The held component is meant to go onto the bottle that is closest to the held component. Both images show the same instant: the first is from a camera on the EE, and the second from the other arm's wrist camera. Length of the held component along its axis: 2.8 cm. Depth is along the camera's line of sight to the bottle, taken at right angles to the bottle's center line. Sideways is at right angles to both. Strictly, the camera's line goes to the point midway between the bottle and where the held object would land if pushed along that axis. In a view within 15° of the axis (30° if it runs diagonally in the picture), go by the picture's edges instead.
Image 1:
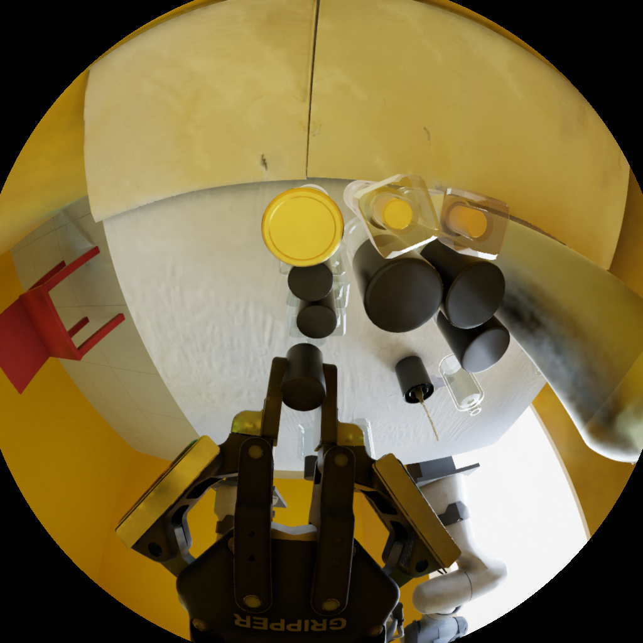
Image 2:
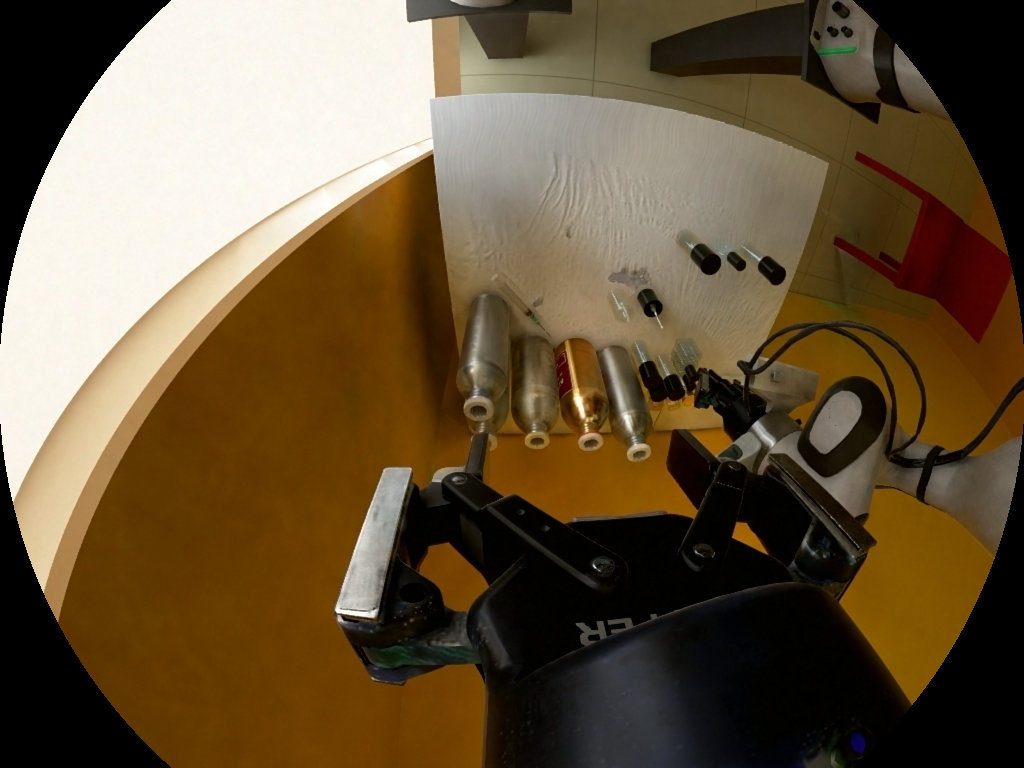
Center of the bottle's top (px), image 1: [316, 338]
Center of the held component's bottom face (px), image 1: [304, 359]
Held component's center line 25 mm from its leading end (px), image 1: [303, 392]
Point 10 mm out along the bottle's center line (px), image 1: [316, 350]
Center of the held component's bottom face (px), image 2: [701, 371]
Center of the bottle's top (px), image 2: [695, 363]
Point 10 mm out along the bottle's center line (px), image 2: [697, 367]
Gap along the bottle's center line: 18.4 mm
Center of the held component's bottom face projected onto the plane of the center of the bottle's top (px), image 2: [698, 364]
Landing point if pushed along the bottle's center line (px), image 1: [305, 337]
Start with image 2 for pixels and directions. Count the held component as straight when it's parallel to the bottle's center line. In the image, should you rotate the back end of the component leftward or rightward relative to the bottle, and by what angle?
Rightward, 8°
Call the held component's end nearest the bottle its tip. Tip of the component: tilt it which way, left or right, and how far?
8° to the left
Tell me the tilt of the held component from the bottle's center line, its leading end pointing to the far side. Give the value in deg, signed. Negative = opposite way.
-7
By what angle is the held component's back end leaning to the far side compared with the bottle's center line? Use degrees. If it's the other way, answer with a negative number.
7
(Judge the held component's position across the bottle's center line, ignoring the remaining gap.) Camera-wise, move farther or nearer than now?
Nearer
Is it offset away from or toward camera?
Away
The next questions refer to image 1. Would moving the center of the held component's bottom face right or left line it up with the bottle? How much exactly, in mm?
Right, 6.0 mm
